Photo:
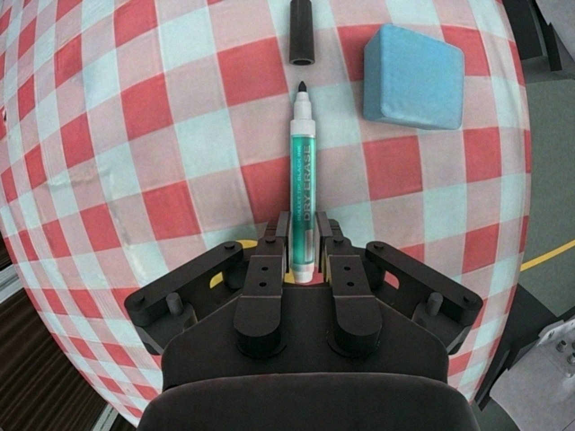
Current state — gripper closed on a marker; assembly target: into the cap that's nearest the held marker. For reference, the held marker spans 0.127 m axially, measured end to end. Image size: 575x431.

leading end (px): x=302, y=81
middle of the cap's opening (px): x=302, y=62
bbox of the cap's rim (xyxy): [293, 59, 311, 64]
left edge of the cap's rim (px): x=292, y=62
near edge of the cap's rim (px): x=302, y=59
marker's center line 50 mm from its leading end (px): x=303, y=159
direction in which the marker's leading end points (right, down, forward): [-0.01, -0.98, -0.18]
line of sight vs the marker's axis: 70.0°
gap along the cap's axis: 0.011 m
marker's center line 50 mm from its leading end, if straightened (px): x=302, y=159
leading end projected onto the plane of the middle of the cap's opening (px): x=302, y=64

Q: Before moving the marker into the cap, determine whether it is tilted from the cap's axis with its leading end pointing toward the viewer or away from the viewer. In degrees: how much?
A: away, 7.1°

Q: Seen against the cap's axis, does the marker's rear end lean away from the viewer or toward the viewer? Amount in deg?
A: toward, 7.1°

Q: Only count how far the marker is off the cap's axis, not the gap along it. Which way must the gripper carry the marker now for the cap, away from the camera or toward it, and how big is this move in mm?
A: Toward the camera, 5 mm.

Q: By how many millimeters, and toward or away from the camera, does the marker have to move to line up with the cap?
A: 5 mm toward the camera.
